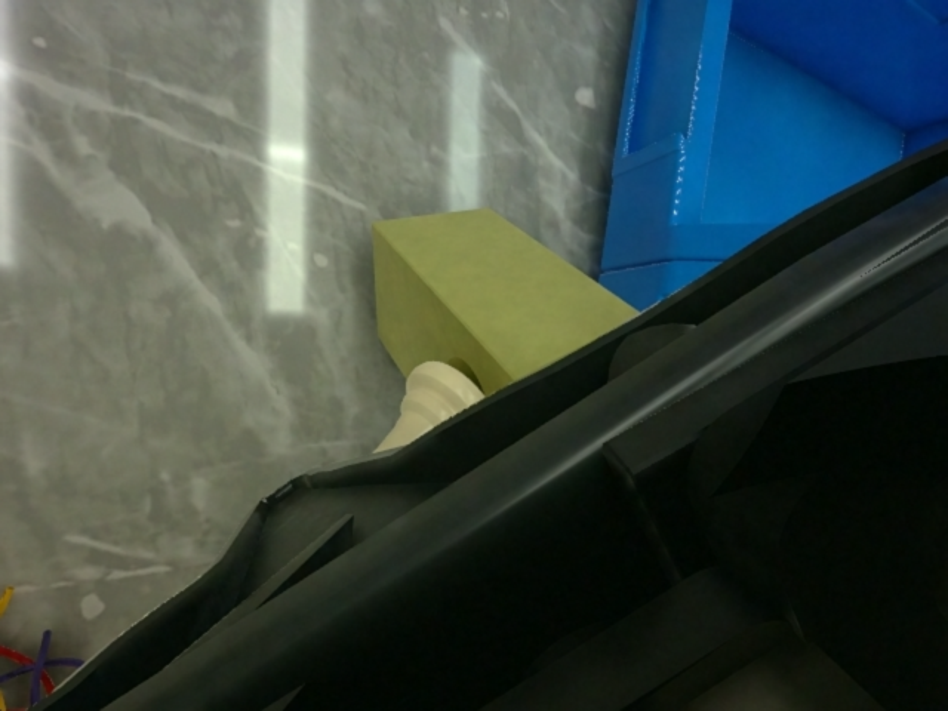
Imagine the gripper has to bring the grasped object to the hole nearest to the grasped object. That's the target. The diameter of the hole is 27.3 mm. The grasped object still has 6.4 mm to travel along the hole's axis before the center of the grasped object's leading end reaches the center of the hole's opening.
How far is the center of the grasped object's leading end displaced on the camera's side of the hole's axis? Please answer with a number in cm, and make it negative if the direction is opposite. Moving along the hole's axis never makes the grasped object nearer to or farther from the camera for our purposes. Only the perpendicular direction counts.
1.21

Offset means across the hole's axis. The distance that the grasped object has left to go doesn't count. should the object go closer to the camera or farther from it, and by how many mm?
farther from the camera, 12.1 mm

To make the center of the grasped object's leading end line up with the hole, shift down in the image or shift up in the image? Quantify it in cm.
Down, 0.19 cm

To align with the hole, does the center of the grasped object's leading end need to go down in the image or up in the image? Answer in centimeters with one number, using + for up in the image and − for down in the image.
-0.19

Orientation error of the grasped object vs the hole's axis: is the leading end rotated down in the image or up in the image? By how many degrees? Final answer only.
Up, 24°

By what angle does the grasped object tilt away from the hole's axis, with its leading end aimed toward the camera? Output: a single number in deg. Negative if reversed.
-8

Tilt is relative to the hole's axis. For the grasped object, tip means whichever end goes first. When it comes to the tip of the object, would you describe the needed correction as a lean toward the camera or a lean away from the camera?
Toward
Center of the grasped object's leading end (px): [458, 404]
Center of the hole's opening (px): [466, 410]
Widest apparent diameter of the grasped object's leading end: 109 px
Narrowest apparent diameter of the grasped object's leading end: 50 px
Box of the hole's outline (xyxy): [443, 357, 493, 463]
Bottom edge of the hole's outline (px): [481, 463]
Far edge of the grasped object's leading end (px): [436, 413]
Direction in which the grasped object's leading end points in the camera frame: [0.64, -0.56, 0.52]
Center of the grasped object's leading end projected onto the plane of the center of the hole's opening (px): [483, 397]
